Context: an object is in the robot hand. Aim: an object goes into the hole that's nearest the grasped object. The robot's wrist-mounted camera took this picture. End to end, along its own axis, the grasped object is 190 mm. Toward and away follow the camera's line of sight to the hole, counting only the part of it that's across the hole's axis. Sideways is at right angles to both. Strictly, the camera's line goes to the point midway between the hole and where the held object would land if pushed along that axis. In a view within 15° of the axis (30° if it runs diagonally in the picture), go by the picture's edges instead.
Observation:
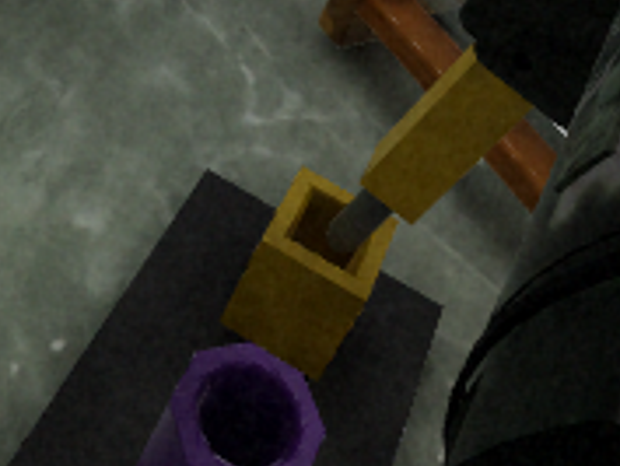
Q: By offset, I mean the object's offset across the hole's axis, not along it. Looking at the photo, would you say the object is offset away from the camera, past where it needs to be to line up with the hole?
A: No

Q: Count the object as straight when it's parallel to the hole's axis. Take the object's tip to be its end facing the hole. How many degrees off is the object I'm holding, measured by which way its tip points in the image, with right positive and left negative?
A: -11.3°

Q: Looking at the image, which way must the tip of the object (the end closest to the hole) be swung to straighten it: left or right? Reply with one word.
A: right

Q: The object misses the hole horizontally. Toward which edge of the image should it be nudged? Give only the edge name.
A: left

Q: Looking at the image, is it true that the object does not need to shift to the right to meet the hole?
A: Yes

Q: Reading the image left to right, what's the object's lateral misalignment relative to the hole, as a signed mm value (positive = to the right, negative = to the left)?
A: +2.2 mm
